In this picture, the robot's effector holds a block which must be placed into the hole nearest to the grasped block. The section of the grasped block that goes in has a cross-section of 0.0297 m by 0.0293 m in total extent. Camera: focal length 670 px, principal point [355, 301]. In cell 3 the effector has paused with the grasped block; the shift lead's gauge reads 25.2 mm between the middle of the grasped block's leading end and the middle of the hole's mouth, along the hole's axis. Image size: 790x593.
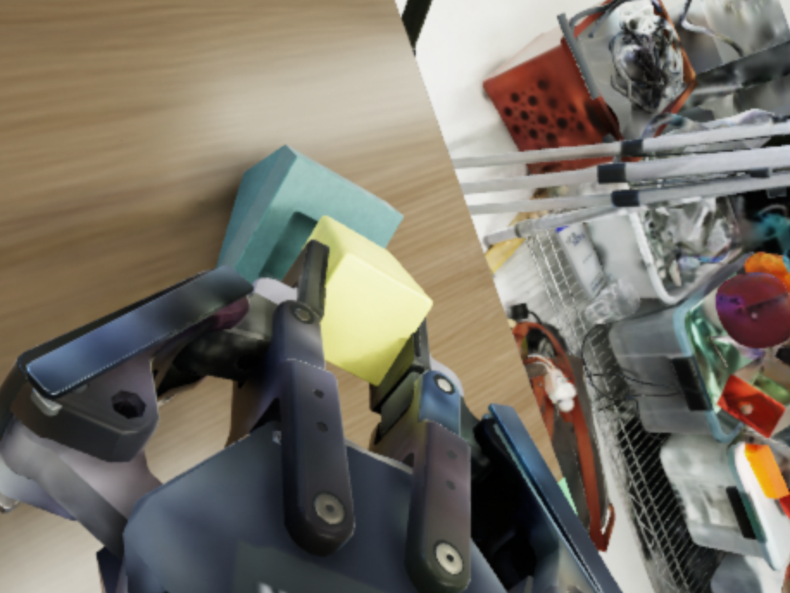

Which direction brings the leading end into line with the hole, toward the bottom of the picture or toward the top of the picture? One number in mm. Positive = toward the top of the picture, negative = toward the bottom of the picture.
-5
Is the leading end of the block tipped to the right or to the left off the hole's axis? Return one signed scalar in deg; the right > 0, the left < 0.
6
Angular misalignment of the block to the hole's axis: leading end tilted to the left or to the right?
right
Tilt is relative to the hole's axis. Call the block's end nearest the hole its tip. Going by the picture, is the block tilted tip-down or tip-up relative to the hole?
tip-down
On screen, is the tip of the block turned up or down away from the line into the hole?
down
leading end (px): [337, 269]
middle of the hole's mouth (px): [309, 261]
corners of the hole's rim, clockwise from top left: [295, 209], [362, 244], [323, 310], [256, 278]
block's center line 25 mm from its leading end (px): [346, 288]
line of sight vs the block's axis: 16°
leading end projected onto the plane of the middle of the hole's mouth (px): [322, 248]
